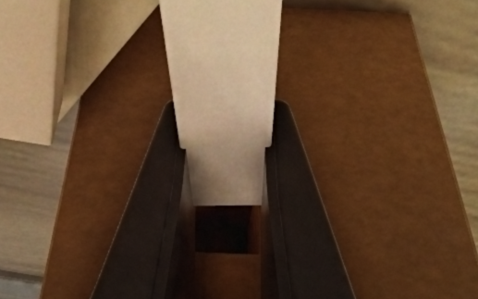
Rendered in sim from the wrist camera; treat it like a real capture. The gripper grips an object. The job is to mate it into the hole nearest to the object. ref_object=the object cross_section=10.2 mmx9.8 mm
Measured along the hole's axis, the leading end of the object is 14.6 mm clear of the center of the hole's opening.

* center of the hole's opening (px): [215, 213]
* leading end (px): [227, 174]
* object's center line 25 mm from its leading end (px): [223, 39]
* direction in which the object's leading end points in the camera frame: [0.07, 0.61, 0.79]
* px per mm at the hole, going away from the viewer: 5.7
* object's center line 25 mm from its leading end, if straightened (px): [245, 41]
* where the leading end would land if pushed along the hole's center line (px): [220, 224]

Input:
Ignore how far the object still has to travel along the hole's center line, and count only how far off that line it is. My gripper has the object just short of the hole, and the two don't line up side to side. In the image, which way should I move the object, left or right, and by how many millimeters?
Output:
Left, 1.0 mm

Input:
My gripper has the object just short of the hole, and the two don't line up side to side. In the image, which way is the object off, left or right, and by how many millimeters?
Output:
Right, 1.0 mm

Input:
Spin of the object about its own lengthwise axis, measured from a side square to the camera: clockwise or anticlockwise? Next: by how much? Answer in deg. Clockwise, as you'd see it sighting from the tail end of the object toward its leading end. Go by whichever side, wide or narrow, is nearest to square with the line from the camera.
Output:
clockwise, 1°

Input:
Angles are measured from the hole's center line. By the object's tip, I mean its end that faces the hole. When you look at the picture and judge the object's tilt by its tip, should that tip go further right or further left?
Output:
The tip should go further left.

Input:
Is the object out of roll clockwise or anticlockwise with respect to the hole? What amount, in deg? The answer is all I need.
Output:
anticlockwise, 1°

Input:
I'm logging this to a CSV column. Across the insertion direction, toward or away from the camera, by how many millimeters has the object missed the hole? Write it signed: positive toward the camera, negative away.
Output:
1.7

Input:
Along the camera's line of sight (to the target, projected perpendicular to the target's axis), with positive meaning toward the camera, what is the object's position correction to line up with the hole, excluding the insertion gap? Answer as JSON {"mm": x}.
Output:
{"mm": -1.7}
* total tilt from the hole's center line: 5°
